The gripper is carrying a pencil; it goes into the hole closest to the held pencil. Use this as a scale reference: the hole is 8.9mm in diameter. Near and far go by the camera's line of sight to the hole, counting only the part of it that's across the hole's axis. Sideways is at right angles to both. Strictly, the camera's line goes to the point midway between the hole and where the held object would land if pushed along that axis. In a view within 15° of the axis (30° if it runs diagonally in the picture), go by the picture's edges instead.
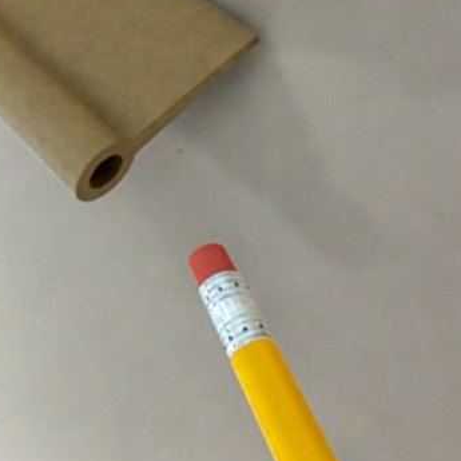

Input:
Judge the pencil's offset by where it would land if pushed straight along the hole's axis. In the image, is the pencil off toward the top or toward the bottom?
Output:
Top
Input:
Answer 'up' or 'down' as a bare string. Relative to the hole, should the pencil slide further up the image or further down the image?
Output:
down
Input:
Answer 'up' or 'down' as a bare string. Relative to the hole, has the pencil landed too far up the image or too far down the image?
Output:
up
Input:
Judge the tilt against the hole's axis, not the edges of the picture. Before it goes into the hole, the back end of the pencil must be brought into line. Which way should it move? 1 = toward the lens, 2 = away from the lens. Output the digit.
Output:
2
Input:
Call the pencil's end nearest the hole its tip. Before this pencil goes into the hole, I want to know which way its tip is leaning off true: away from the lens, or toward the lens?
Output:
Away from the lens
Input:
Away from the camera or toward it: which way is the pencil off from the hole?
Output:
toward
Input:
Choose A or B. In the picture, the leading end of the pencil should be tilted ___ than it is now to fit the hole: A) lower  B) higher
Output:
A
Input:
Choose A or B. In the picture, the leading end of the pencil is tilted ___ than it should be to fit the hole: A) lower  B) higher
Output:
B
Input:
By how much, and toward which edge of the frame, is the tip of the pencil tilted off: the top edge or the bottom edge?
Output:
18° toward the top edge
